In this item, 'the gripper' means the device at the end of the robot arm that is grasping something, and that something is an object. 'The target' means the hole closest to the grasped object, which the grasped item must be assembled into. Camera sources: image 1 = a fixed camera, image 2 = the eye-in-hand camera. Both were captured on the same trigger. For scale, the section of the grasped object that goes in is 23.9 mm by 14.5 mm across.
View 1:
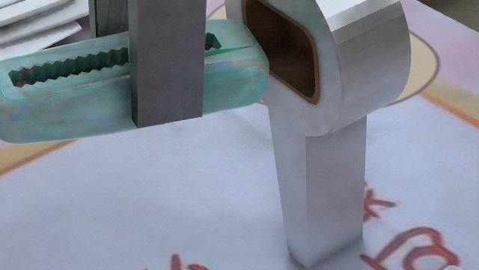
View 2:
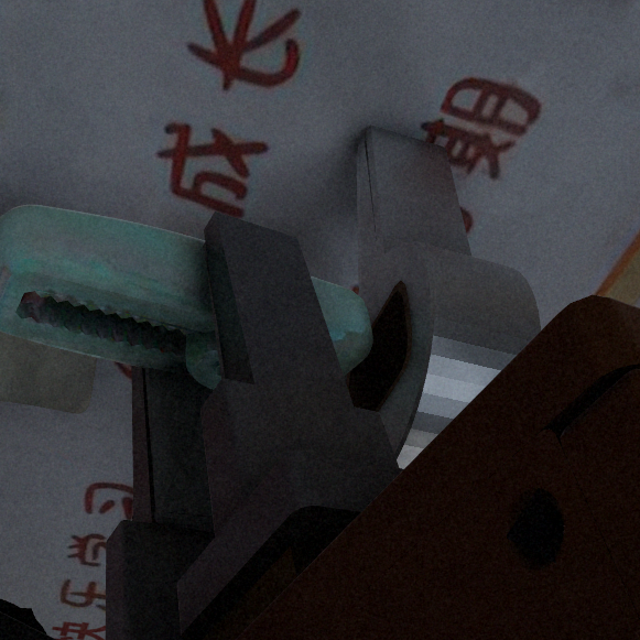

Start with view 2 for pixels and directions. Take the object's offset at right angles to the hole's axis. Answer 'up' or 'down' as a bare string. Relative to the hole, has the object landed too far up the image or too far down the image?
up
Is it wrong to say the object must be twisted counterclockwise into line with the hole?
No
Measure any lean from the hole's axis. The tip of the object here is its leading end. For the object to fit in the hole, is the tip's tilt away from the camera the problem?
Yes
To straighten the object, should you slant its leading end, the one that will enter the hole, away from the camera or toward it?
toward
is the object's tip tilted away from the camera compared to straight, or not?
yes
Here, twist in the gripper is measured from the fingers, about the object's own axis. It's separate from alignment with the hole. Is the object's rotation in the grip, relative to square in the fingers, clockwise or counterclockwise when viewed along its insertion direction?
Clockwise
